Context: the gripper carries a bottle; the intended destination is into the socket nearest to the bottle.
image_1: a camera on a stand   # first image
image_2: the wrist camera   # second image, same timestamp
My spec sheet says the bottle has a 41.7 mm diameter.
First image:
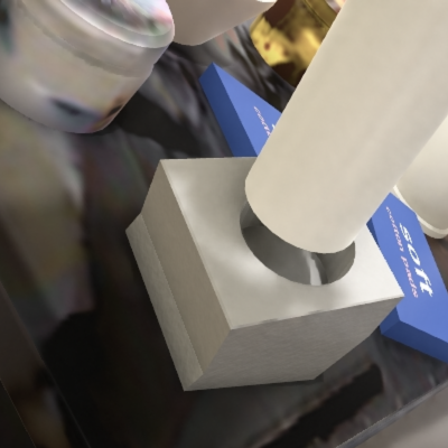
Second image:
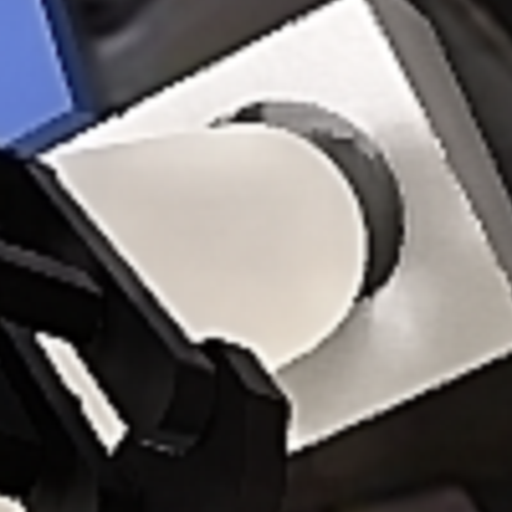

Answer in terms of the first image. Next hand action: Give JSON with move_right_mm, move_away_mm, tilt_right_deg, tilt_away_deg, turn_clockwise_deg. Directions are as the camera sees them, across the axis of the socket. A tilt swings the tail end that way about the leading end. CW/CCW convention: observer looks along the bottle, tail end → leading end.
{"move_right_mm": 4.1, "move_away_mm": -3.0, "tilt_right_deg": -1, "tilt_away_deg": -6, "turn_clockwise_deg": 0}
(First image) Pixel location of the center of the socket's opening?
[299, 233]
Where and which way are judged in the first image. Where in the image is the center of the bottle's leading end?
[302, 205]
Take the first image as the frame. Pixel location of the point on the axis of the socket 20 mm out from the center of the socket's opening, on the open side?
[322, 196]
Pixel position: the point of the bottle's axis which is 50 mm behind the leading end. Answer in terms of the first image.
[376, 92]
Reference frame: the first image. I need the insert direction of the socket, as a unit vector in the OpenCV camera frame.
[-0.44, 0.57, 0.69]
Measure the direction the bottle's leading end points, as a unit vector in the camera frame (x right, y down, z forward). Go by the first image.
[-0.49, 0.62, 0.61]
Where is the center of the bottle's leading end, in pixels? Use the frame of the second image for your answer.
[249, 244]
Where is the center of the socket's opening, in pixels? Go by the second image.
[283, 220]
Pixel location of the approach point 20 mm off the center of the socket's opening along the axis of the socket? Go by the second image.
[259, 240]
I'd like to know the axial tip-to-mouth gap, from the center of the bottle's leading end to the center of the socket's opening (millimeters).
9 mm
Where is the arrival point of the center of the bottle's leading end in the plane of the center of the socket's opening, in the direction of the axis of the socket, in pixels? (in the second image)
[259, 235]
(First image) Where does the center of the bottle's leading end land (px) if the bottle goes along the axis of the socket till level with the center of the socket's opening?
[292, 221]
